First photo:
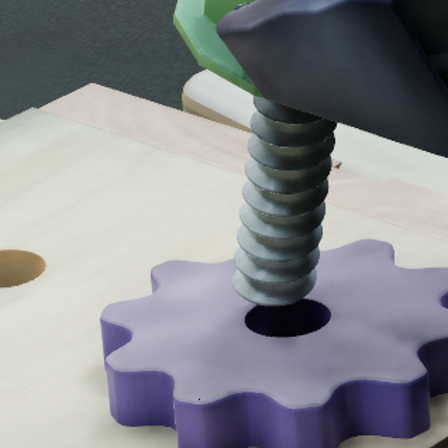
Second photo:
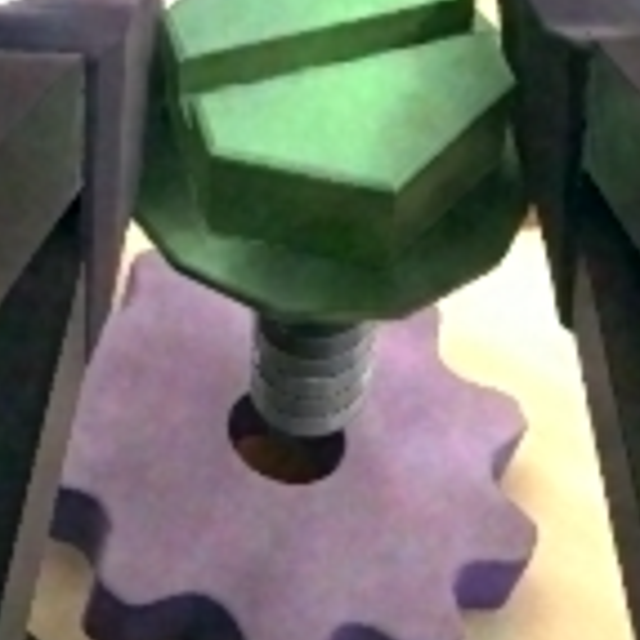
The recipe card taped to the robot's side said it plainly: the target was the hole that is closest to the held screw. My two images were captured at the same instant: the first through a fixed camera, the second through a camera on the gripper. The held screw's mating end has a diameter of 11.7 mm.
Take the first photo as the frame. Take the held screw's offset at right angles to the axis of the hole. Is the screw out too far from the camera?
Yes

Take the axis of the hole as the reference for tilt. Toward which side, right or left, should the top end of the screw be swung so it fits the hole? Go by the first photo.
left

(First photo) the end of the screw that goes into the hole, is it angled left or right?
left

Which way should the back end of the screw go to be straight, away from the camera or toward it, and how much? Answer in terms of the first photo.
Away from the camera, 15 degrees.
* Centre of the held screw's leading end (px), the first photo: (270, 288)
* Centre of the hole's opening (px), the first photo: (287, 316)
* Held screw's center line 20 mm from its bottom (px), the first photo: (284, 177)
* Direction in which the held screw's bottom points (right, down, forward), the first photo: [-0.12, 0.75, 0.65]
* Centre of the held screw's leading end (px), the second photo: (303, 391)
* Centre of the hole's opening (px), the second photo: (287, 433)
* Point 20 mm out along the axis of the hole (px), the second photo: (338, 304)
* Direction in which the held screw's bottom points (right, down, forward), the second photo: [0.01, 0.60, 0.80]
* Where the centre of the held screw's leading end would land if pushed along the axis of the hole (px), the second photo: (294, 415)
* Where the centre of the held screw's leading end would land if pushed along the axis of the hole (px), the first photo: (272, 314)

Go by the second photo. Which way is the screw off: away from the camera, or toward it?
away

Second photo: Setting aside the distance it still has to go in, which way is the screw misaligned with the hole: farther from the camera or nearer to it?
Farther
